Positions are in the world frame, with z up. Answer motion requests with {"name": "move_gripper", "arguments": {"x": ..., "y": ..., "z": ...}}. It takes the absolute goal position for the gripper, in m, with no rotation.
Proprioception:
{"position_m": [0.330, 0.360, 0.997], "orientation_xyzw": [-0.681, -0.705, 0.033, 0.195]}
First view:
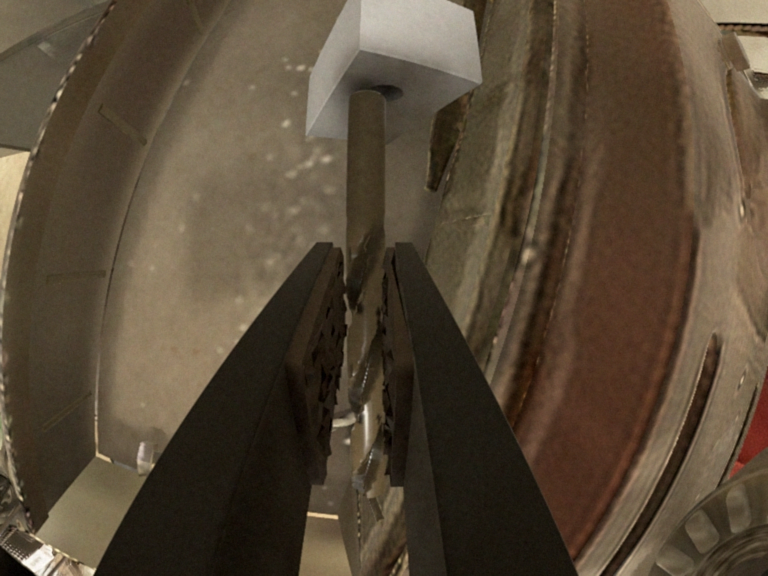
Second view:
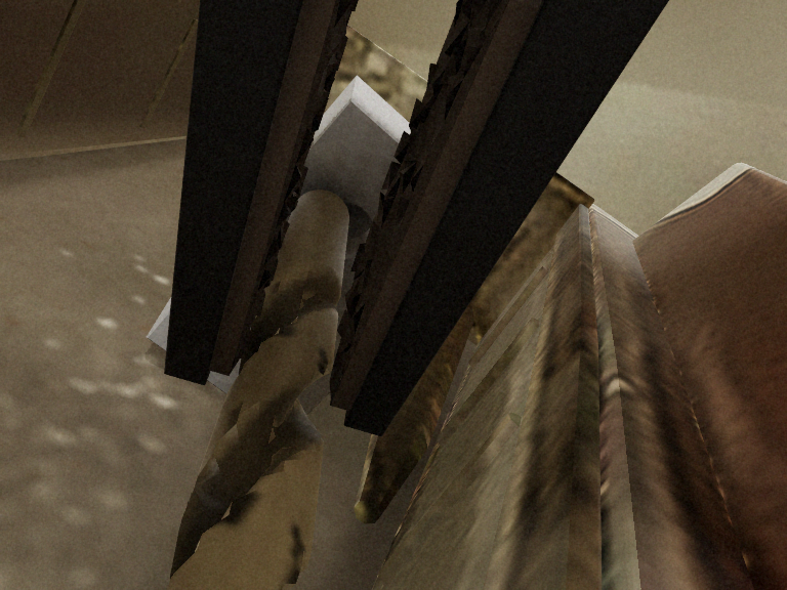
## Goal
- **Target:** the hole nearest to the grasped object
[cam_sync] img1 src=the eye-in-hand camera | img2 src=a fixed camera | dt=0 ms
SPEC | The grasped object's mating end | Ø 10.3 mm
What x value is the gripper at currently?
0.330 m
